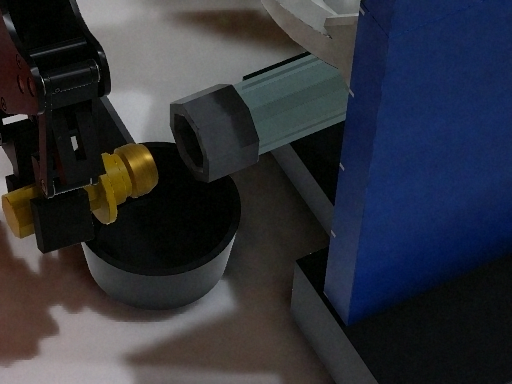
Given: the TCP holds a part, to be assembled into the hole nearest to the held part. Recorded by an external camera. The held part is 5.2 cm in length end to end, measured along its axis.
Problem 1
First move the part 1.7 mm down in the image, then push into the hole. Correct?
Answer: No. That move goes the wrong way. Move the part 1.7 mm up in the image. Then push it straight in.
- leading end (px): (149, 164)
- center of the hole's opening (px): (188, 143)
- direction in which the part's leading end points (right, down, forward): [0.87, -0.35, 0.34]
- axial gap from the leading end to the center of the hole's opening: 15.9 mm
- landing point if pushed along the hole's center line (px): (190, 147)
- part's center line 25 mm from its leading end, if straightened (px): (83, 190)
